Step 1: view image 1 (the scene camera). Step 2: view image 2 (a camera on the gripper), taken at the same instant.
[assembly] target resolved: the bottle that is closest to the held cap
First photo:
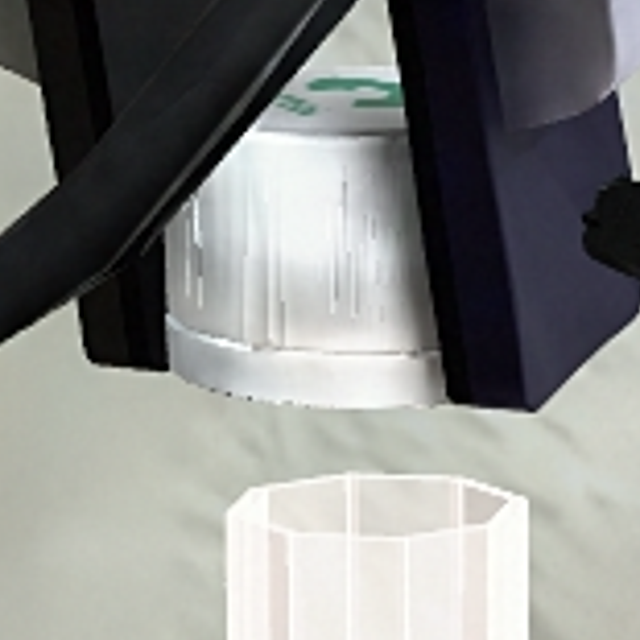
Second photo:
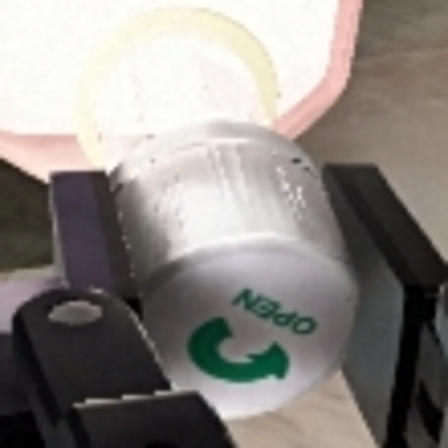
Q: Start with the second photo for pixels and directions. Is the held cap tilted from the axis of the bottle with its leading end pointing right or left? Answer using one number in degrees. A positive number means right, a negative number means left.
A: -1

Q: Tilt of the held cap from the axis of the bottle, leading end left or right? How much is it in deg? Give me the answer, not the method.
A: left, 1 degree

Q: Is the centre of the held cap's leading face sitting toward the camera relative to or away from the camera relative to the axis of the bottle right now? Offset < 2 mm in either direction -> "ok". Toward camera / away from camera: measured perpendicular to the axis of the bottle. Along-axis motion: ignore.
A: toward

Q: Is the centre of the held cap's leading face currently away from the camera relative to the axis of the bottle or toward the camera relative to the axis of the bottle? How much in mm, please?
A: toward, 4.0 mm

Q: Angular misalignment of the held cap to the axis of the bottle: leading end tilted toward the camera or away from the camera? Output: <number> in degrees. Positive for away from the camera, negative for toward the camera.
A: 0
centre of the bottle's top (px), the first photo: (376, 505)
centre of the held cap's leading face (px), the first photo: (360, 372)
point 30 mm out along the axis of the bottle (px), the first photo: (372, 152)
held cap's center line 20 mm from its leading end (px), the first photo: (355, 134)
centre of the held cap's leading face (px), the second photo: (206, 216)
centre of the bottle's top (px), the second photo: (198, 184)
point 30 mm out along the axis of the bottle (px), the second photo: (231, 330)
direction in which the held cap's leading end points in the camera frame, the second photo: [-0.04, -0.57, 0.82]
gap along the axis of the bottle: 12.3 mm
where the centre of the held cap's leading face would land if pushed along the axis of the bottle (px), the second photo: (194, 162)
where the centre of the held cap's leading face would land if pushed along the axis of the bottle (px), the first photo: (361, 516)

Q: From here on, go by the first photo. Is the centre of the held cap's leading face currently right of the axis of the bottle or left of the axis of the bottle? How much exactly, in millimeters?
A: left, 1.2 mm

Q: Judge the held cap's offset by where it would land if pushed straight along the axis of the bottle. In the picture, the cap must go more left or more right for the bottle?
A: More right

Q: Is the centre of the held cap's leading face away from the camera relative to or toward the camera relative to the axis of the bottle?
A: toward

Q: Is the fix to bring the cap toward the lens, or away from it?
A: Away from the lens, 3.8 mm.
